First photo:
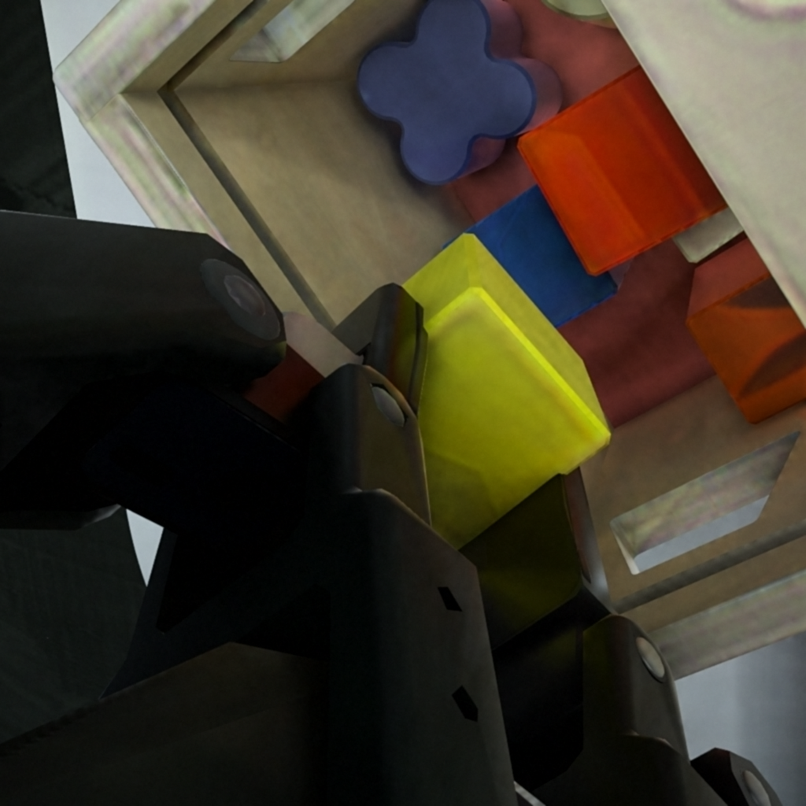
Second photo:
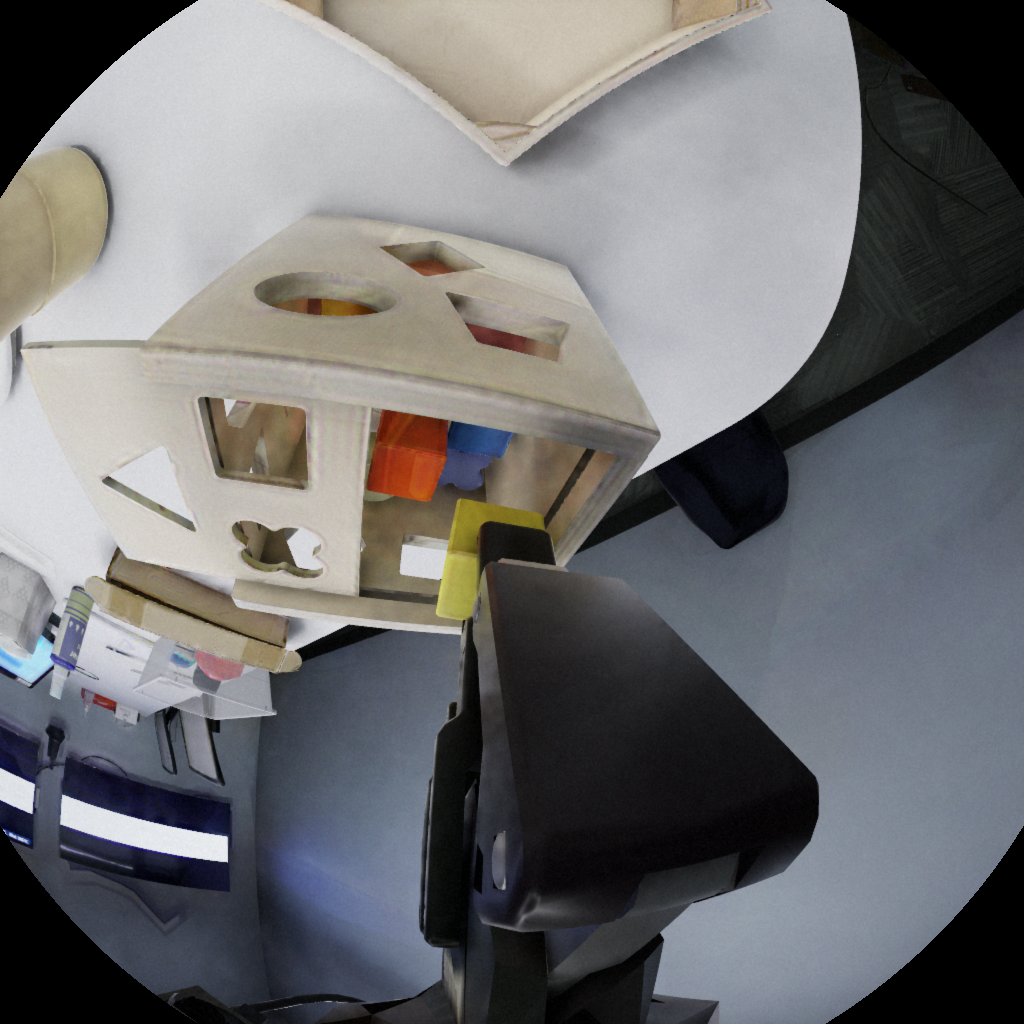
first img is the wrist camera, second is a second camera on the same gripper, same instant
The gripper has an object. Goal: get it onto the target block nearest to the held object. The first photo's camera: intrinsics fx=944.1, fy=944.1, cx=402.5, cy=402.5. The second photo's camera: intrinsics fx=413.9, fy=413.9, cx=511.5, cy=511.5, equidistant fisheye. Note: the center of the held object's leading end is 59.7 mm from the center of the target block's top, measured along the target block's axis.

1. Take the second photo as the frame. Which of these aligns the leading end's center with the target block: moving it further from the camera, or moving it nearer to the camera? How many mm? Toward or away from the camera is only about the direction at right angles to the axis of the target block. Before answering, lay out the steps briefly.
The second photo: leading end at (492, 538), target block at (481, 431)
The first photo: leading end at (457, 354), target block at (527, 270)
Let g be the gap along the axis, d the offset away from the second photo's camera, and s the offset to the right in the second photo
s ≈ 1.6 mm
In the second photo it looks 38.0 mm out along the axis: 0.65 g + 0.76 d = 38.0
In the first photo it looks 1.4 mm across the axis (right is positive): -1.0 d + 0.1 s = 1.4
Solving: g = 59.9 mm, d = -1.2 mm
So: further, 1.2 mm
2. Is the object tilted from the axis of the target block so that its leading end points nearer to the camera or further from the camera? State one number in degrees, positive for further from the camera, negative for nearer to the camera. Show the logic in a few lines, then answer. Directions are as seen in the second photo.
If it were straight, the object would be seen about 56° from end-on
It's seen about 39° from end-on
Its rear end leans 56 - 39 = 17° nearer to the camera, so its leading end points further from the camera
So: 17
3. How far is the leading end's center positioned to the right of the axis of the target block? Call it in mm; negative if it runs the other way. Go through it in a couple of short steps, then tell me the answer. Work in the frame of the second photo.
Leading end at (492, 538), target block at (481, 431)
Gap along the axis ≈ 59.7 mm
Pushed straight on, it lands at (485, 429)
Its miss has a component of 3.5 px to the right
Scale that way ≈ 2.2 px/mm
Offset = 3.5 / 2.2 = 1.6 mm
So: 1.6
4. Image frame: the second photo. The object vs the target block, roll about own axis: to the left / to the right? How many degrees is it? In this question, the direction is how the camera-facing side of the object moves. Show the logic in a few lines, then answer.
Across its leading end, its midline runs from (451, 530) to (532, 545)
Matched to the target block, that would run from (451, 527) to (531, 548)
So it's rolled about 5° to the left
So: left, 5°
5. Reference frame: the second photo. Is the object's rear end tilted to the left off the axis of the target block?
yes
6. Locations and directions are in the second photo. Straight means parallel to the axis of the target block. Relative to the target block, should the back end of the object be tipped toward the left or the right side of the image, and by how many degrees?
Toward the right side, 5 degrees
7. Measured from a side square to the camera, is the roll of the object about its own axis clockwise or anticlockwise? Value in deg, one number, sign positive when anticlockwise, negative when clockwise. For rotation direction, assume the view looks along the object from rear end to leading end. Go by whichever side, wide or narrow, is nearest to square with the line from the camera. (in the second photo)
-9
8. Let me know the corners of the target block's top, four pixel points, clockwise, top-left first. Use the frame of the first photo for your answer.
(437, 248), (548, 175), (620, 292), (507, 357)
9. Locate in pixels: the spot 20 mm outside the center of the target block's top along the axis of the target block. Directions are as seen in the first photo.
(508, 289)
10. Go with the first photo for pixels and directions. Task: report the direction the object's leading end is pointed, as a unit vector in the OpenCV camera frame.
[0.03, -0.43, 0.90]
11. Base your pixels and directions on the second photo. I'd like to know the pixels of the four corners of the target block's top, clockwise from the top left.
(458, 400), (523, 414), (501, 459), (442, 448)
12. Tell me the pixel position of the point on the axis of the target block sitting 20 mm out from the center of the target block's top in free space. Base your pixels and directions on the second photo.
(483, 462)
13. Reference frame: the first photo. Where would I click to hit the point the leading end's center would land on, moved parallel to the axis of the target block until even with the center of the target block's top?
(527, 279)
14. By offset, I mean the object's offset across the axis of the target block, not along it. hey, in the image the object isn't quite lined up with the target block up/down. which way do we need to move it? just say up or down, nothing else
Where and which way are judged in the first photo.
up
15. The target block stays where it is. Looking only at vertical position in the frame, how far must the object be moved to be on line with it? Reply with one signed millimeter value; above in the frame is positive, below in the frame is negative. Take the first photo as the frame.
+2.0 mm
